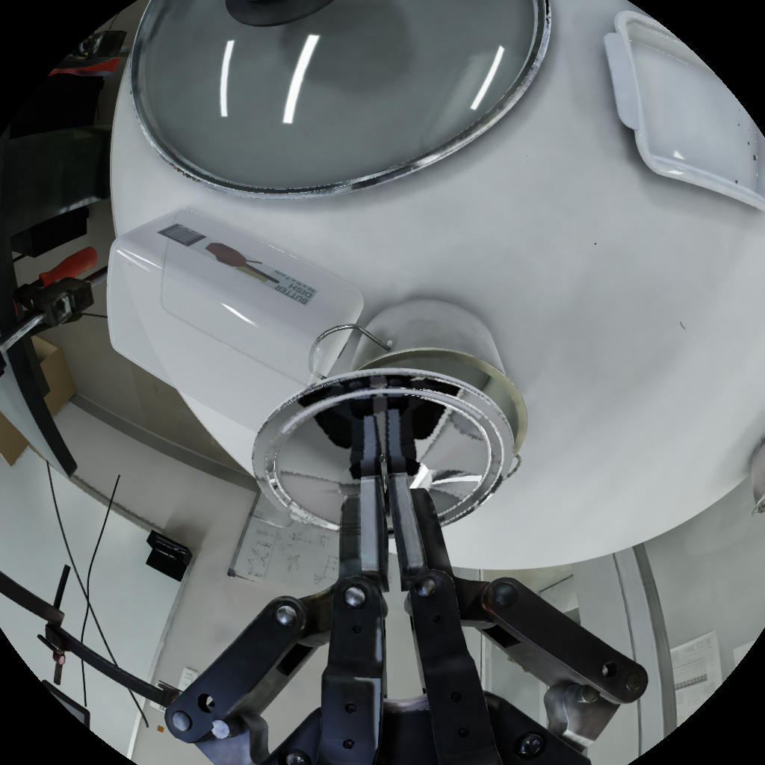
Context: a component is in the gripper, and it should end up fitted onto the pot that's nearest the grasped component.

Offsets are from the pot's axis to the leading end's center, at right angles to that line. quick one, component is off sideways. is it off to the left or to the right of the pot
to the left
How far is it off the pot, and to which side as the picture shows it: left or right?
16.4 mm to the left
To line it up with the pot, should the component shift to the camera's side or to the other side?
the other side
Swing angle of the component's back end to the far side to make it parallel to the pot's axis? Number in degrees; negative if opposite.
0.5
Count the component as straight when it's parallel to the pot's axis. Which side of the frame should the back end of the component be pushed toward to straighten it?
Left
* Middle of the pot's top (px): [426, 438]
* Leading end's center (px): [385, 477]
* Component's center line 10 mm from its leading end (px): [386, 498]
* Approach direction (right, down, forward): [0.11, -0.59, 0.80]
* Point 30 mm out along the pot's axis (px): [425, 491]
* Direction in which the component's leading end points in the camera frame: [-0.06, -0.59, 0.81]
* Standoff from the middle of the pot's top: 32.5 mm
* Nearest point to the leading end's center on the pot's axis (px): [425, 495]
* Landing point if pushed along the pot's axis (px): [392, 419]
